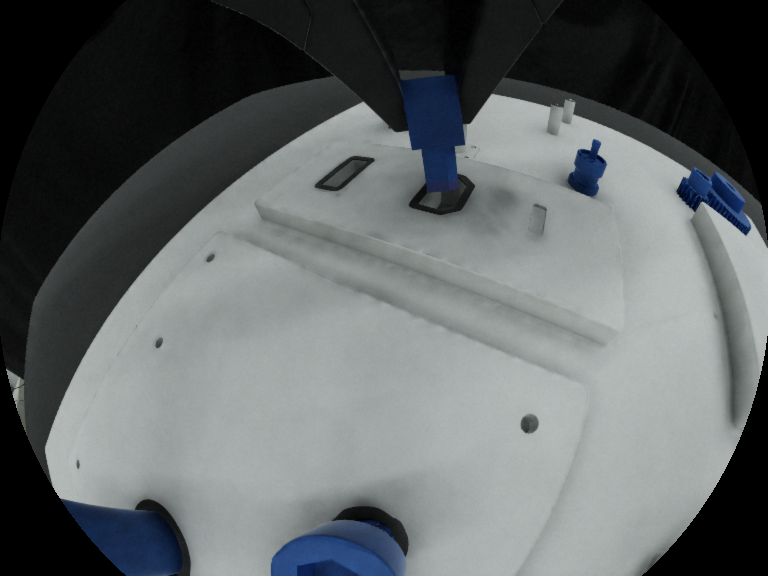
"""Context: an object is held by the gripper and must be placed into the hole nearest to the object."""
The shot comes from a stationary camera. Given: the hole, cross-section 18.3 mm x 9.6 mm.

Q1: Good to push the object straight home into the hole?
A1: No. Tilt the object's top 7° right and 17° closer to the camera, pivoting on its bottom. Turn it 24° clockwise, as seen from its top. Shift the object 1.3 mm right and 4.1 mm farther from the camera. Then slide it straight in.
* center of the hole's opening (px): (445, 191)
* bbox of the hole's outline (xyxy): [419, 174, 466, 208]
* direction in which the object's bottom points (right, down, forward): [0.19, 0.80, 0.57]
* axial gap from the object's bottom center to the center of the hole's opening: 5.3 mm
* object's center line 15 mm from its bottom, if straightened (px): (441, 131)
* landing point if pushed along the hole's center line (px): (441, 198)
